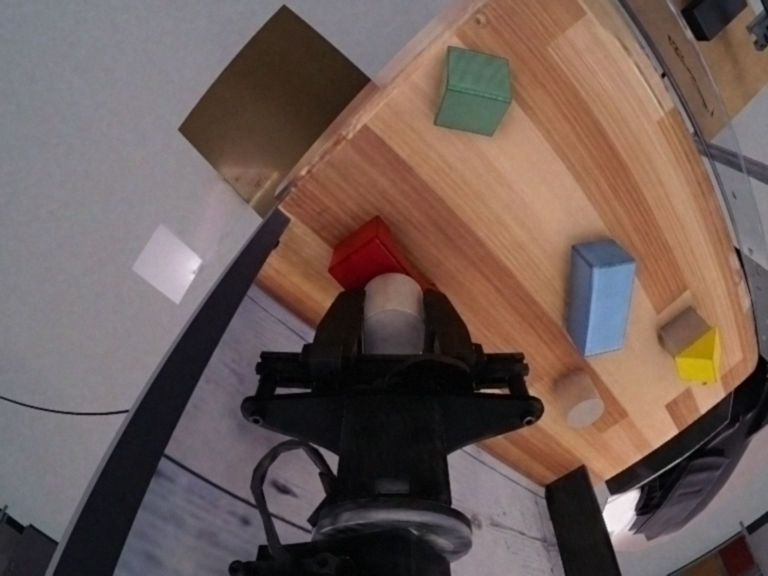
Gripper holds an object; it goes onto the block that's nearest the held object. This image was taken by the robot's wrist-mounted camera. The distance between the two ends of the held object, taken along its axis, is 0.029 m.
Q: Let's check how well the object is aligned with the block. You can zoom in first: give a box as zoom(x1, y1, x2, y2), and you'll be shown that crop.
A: zoom(230, 180, 480, 430)
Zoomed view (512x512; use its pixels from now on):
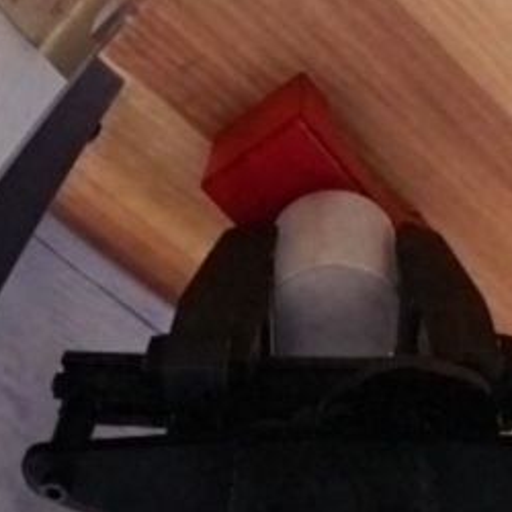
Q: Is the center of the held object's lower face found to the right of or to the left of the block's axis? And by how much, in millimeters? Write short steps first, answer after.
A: Leading end at (333, 244), block at (330, 245)
Gap along the axis ≈ 3.2 mm
Pushed straight on, it lands at (333, 236)
Its miss has a component of 2.9 px right
Scale that way ≈ 4.33 px/mm
Offset = 2.9 / 4.33 = 0.7 mm
Answer: 0.7 mm right
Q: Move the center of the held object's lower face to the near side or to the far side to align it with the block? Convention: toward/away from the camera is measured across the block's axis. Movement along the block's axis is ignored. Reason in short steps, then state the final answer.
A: Leading end at (333, 244), block at (330, 245)
Gap along the axis ≈ 3.2 mm
Pushed straight on, it lands at (333, 236)
Its miss has a component of 8.5 px to the near side
Scale that way ≈ 3.7 px/mm
Offset = 8.5 / 3.7 = 2.3 mm
Answer: far side
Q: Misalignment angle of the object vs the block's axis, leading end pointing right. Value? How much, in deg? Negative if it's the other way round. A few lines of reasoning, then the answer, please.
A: Leading end at (333, 244)
20 mm back along its center line: (333, 296)
If it were straight, that would be at (334, 295)
The difference has a component of 0.7 px left
At about 4.85 px/mm, that's 0.7 / 4.85 = 0.1 mm
Its tail end leans asin(0.1 / 20) = 0° that way
Answer: 0
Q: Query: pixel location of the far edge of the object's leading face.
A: (333, 295)
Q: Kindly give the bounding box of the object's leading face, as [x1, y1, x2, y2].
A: [270, 188, 395, 295]
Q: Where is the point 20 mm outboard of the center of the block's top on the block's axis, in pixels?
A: (330, 295)
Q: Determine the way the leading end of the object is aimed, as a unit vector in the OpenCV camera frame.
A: [0.02, -0.51, 0.86]
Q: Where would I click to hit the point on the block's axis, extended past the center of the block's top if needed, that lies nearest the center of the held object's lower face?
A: (330, 252)
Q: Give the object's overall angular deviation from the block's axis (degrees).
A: 1
